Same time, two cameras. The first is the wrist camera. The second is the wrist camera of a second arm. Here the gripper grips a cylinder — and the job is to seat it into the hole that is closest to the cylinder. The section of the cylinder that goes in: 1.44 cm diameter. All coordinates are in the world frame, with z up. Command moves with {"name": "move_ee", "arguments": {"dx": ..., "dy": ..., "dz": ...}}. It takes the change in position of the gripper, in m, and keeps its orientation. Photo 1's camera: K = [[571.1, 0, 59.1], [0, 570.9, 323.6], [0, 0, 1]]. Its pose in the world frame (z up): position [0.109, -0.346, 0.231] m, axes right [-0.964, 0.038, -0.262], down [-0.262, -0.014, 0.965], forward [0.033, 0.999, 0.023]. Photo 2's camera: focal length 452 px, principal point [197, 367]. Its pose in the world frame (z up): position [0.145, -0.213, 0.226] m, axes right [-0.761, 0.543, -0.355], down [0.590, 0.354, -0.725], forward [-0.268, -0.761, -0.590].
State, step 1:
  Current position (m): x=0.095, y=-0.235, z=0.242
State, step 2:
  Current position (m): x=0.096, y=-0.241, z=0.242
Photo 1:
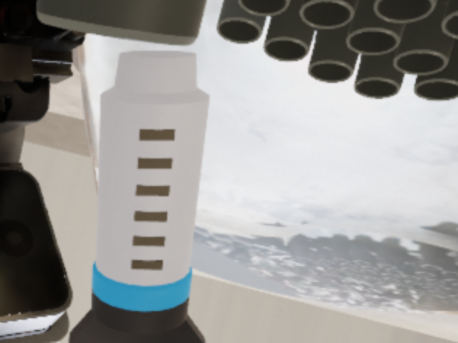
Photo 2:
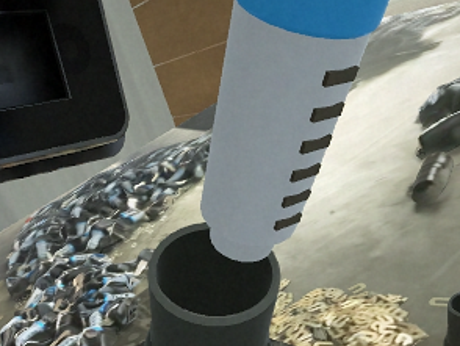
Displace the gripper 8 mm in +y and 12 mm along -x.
{"name": "move_ee", "arguments": {"dx": -0.012, "dy": 0.008, "dz": 0.000}}
